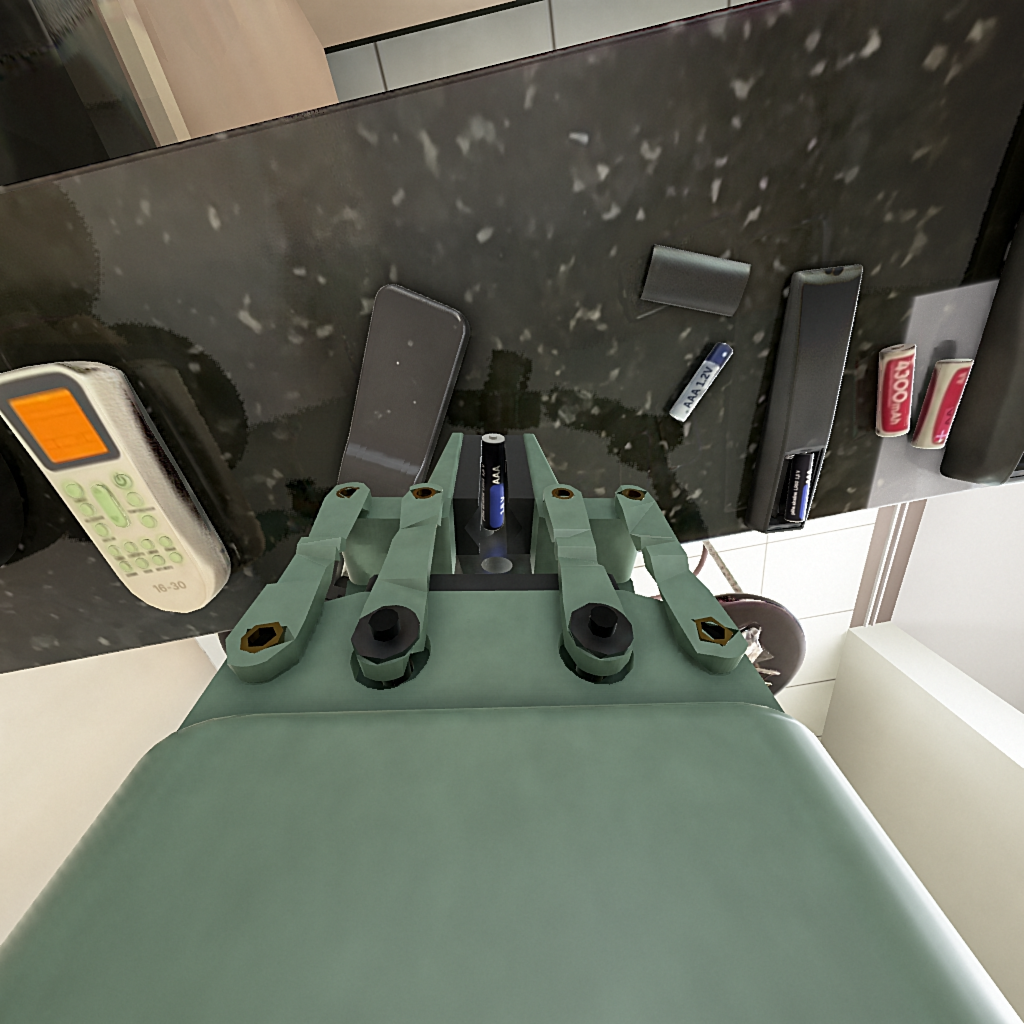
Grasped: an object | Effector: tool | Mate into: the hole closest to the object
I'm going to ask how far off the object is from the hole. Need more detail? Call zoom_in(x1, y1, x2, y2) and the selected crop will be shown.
zoom_in(430, 440, 550, 560)
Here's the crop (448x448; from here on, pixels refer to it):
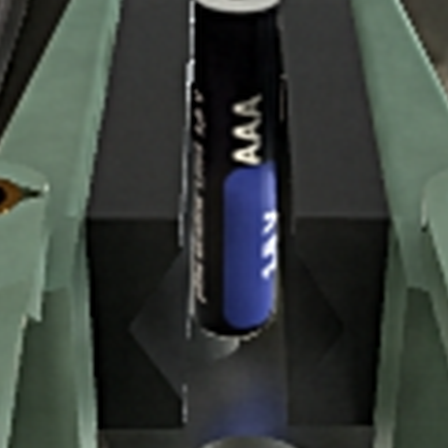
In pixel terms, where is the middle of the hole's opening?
(190, 339)
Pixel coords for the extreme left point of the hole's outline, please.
(140, 338)
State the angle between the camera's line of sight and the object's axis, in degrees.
54
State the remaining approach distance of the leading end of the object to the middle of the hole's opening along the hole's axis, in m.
0.0030 m
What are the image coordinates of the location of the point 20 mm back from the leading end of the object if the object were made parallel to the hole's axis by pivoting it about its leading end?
(238, 167)
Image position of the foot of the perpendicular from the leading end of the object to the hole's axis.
(190, 317)
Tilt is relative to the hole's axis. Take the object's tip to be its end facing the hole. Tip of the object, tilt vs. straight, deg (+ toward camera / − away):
-10°
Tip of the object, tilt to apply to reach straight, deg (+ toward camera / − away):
10°
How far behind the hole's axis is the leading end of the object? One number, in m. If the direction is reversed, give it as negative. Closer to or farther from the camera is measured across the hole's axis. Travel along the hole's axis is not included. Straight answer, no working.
0.0000
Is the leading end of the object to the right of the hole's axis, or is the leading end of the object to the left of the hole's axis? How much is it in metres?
0.0053 m right
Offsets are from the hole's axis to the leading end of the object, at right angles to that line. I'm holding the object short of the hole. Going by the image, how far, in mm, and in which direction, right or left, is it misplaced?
5.3 mm, right
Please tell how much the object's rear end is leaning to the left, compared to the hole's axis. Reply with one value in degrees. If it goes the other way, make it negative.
+1
